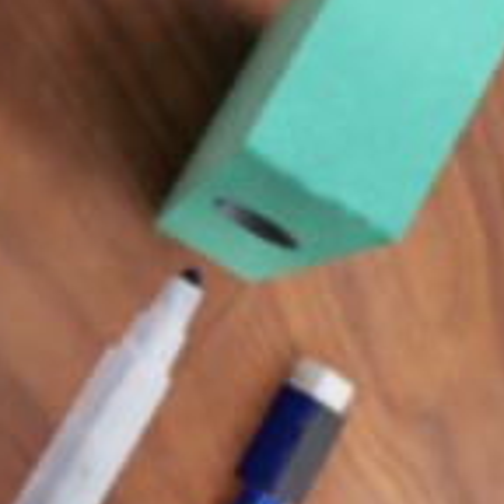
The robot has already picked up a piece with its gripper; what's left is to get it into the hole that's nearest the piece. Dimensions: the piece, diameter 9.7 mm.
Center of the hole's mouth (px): [256, 225]
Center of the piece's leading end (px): [195, 270]
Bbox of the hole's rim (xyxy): [219, 202, 295, 247]
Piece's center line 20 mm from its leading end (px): [121, 394]
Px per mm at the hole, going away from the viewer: 1.4
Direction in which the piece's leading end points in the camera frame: [0.50, -0.85, 0.16]

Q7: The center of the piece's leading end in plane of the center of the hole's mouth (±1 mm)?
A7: No
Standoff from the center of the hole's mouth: 10.8 mm
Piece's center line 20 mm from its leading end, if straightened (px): [123, 395]
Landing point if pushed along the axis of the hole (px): [233, 204]

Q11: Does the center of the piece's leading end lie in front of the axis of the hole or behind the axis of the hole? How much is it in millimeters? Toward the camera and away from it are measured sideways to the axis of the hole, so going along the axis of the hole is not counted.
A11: Hard to tell from this view: somewhere between 9.0 mm in front and 2.0 mm behind. A closer look or another angle would help.
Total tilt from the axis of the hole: 4°
